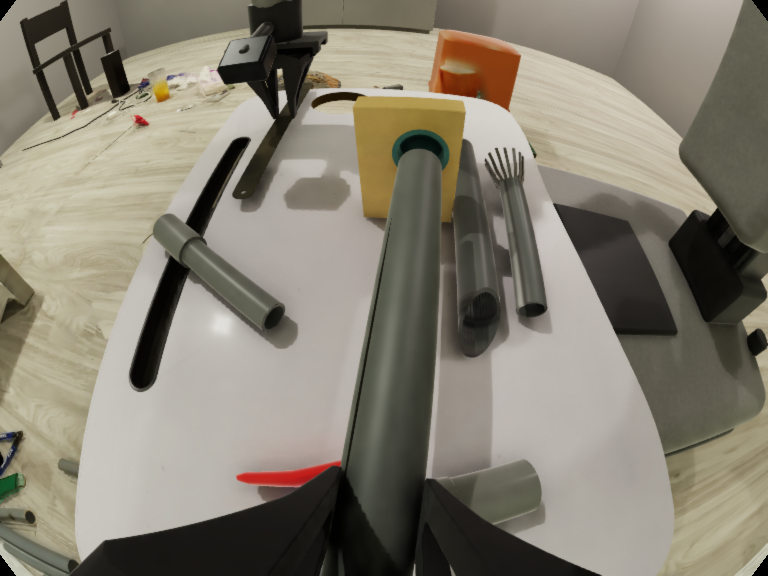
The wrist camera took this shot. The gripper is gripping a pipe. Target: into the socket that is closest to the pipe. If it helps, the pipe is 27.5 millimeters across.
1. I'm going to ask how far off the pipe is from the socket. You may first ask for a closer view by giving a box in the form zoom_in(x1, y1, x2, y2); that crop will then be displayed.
zoom_in(350, 120, 550, 320)
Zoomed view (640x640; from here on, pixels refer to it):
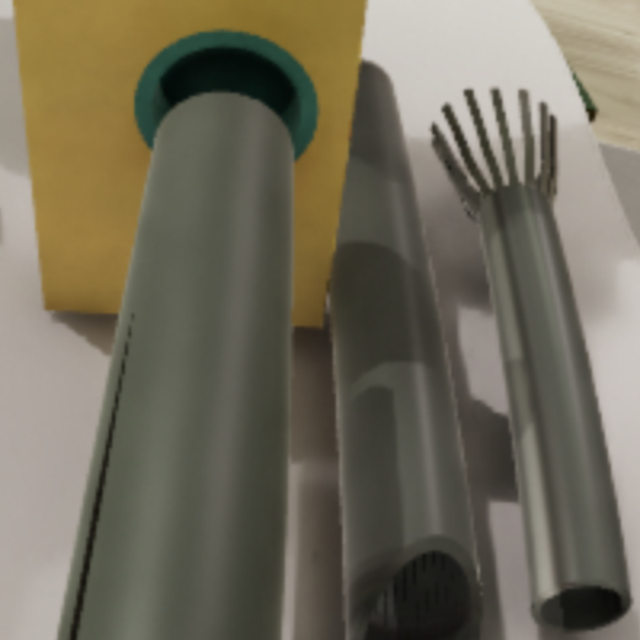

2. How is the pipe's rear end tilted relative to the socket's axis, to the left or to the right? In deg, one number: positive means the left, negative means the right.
1

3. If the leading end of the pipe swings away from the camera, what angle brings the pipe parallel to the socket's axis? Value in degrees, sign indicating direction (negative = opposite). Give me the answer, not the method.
-1

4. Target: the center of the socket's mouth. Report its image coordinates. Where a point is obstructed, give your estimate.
(226, 111)

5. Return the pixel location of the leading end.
(223, 151)

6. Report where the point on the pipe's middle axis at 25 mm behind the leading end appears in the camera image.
(216, 222)

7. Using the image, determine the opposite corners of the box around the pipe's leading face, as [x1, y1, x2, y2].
[154, 91, 292, 207]

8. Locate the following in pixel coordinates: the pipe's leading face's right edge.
(293, 157)

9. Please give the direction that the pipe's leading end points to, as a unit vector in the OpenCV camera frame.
[0.13, -0.79, 0.59]

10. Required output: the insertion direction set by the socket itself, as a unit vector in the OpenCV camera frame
[0.12, -0.81, 0.58]

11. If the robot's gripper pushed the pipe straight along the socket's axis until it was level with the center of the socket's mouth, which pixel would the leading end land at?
(226, 104)

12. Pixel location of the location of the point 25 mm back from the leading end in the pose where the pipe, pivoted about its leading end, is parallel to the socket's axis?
(218, 225)
